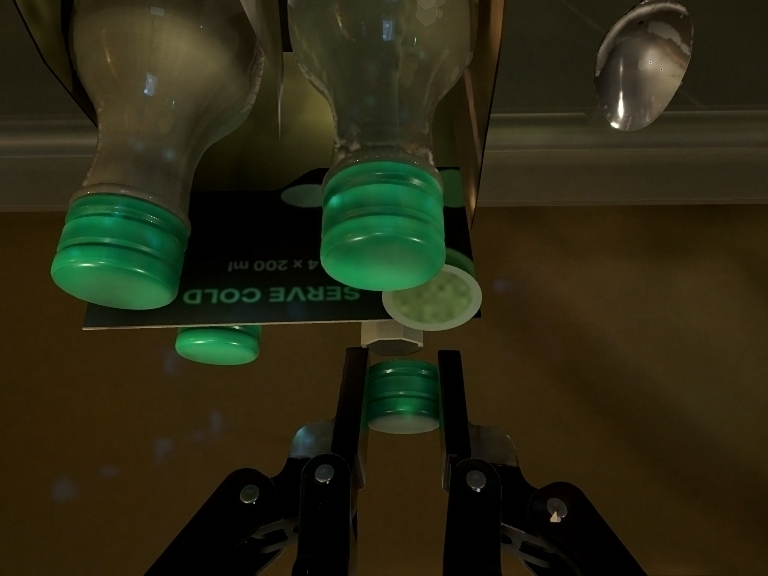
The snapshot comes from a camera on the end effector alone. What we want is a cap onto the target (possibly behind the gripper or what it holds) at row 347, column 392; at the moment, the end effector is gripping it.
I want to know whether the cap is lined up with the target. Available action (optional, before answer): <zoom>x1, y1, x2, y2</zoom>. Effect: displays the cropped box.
<zoom>330, 300, 470, 440</zoom>
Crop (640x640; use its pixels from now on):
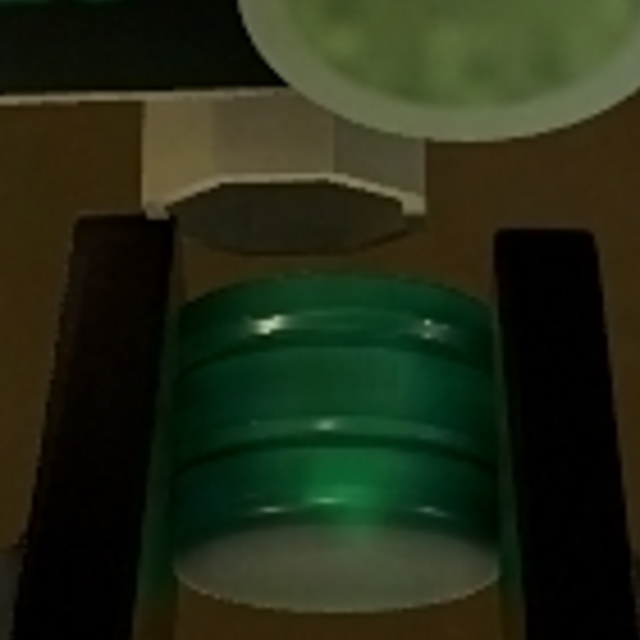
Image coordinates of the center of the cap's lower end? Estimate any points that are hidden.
(335, 334)
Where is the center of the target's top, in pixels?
(285, 218)
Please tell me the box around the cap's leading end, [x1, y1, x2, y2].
[162, 265, 510, 395]
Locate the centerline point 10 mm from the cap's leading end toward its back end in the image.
(334, 468)
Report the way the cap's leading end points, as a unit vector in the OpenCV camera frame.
[0.03, -0.85, 0.52]
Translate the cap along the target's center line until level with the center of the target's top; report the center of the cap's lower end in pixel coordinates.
(334, 266)
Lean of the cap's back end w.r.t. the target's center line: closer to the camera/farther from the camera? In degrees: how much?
7° closer
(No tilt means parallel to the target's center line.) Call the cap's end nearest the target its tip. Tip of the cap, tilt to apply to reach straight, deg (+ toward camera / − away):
7°
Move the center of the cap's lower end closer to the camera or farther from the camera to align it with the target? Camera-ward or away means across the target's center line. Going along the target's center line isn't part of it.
closer
